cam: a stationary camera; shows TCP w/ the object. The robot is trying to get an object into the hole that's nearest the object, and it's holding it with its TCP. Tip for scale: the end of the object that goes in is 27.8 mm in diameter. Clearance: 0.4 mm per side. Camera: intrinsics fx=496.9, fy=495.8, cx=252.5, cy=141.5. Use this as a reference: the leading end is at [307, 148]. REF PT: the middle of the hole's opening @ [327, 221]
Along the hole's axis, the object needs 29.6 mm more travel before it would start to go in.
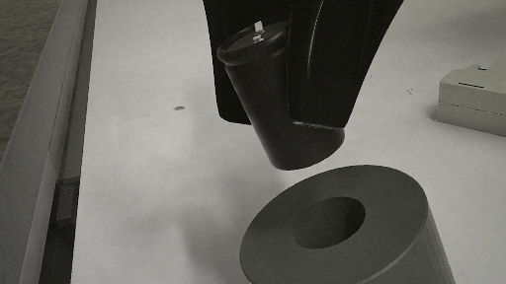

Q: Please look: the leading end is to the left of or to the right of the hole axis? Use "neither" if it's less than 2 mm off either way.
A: right
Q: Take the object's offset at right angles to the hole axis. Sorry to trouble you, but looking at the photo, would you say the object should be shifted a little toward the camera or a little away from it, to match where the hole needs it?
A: toward
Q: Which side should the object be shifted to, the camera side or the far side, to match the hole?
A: The camera side, 2 mm.
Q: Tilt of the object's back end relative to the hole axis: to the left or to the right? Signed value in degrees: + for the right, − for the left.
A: 0
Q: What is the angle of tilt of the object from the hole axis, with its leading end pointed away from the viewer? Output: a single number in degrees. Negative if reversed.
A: 0
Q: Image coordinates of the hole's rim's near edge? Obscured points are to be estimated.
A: [337, 244]
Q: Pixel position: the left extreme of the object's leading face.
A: [271, 164]
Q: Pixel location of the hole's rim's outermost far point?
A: [319, 201]
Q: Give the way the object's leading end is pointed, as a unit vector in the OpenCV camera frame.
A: [0.40, 0.82, 0.41]
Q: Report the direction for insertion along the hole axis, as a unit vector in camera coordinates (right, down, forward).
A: [0.40, 0.82, 0.40]
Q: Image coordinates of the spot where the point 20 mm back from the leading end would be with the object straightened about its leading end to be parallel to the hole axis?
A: [285, 98]
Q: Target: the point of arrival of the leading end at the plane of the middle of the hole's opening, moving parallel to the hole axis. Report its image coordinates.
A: [336, 214]
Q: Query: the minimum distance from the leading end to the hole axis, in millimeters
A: 5
